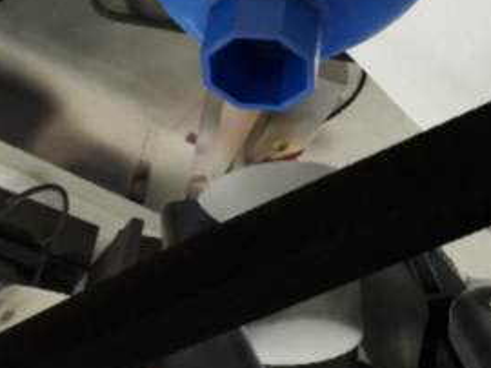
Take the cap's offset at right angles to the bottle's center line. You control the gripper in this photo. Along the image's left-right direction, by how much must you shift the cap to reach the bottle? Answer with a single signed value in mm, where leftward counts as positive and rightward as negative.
+6.2 mm
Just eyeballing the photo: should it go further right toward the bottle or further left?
It should go further left.
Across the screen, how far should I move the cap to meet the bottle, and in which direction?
6.2 mm to the left
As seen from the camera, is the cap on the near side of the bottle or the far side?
far
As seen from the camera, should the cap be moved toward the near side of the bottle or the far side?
near
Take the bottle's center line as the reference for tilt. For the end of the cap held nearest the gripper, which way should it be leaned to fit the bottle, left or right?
left
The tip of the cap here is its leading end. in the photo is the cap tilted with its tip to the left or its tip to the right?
left
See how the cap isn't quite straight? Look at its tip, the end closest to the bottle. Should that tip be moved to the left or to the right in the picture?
Right
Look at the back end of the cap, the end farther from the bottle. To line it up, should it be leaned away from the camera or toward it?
Toward it
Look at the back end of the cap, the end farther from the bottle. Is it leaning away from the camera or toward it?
Away
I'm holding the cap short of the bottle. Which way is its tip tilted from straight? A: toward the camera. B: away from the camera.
A
